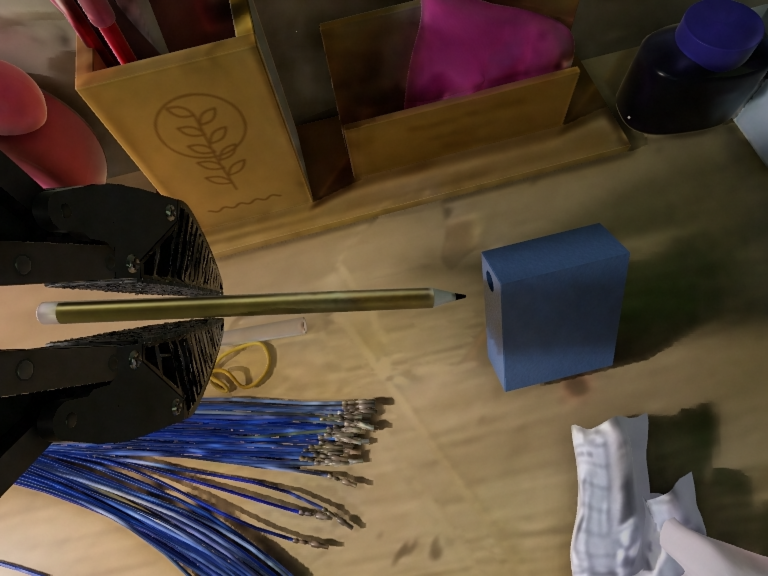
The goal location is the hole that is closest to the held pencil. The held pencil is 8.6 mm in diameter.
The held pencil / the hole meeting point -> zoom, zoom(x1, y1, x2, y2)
zoom(380, 220, 520, 360)
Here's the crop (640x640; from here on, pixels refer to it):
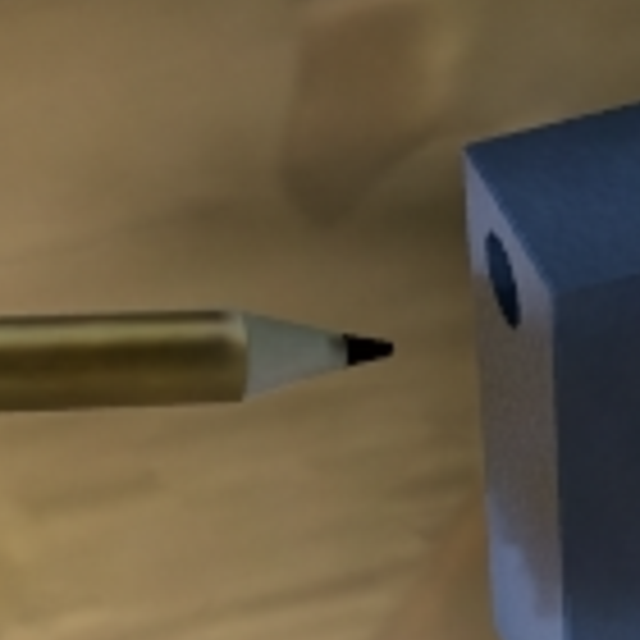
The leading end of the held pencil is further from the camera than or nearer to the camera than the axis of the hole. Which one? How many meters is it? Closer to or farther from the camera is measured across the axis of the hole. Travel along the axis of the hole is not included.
0.0045 m nearer
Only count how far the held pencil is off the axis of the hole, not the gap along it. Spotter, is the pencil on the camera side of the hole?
Yes
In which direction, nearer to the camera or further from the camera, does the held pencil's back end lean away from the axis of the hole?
nearer
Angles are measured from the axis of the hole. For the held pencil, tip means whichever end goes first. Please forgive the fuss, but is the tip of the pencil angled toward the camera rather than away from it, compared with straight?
No
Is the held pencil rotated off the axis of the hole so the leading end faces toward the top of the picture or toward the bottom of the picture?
down
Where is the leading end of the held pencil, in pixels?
(395, 348)
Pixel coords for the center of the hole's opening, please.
(502, 280)
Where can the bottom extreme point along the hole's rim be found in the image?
(515, 330)
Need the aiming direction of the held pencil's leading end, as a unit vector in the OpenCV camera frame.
[0.99, -0.04, 0.11]
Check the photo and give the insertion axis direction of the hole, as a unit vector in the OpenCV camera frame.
[0.97, -0.24, 0.03]
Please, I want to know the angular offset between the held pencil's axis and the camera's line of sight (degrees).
74
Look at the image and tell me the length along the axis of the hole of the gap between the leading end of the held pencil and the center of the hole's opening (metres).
0.0120
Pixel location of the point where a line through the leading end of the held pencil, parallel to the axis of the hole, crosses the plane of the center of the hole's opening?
(524, 317)
